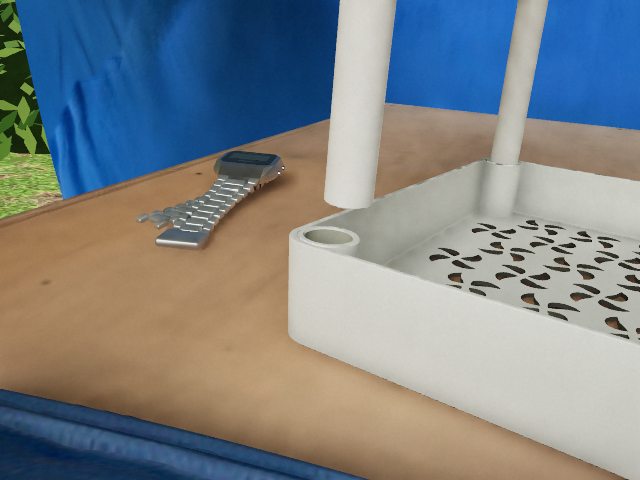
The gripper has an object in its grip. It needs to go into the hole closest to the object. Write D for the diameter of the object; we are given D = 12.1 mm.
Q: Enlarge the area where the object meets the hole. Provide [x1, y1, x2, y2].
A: [190, 50, 460, 320]
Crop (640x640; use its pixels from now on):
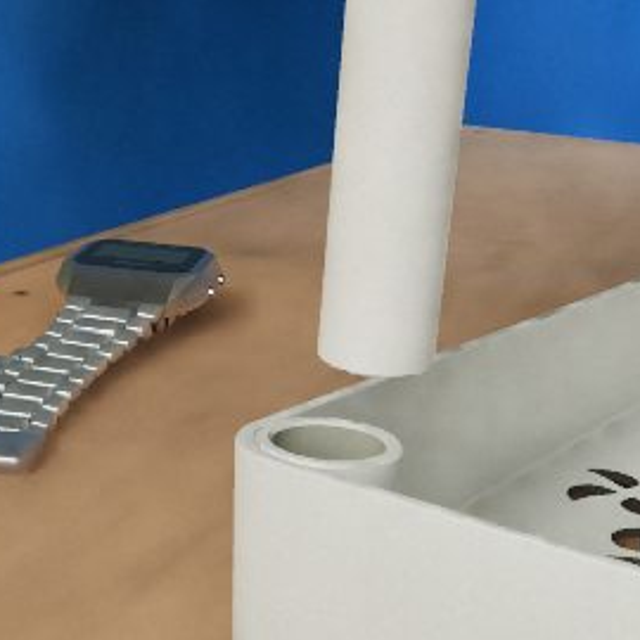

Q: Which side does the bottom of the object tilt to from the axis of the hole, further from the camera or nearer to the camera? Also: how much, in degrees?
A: further, 4°

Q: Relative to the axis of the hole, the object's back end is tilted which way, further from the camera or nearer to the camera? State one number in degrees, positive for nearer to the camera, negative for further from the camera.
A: +4

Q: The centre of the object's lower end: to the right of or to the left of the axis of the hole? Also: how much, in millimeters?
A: right, 4.2 mm

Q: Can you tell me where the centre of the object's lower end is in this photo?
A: (375, 358)

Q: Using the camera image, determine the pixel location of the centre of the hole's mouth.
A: (329, 440)

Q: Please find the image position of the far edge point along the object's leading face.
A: (376, 340)

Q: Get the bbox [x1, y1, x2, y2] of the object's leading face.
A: [317, 339, 433, 378]

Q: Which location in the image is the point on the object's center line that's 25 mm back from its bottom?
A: (399, 115)

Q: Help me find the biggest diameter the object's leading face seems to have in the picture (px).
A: 116 px

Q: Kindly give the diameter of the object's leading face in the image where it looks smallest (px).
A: 38 px

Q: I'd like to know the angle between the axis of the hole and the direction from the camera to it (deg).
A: 71°

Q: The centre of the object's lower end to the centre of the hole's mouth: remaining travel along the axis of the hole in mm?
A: 9.7 mm
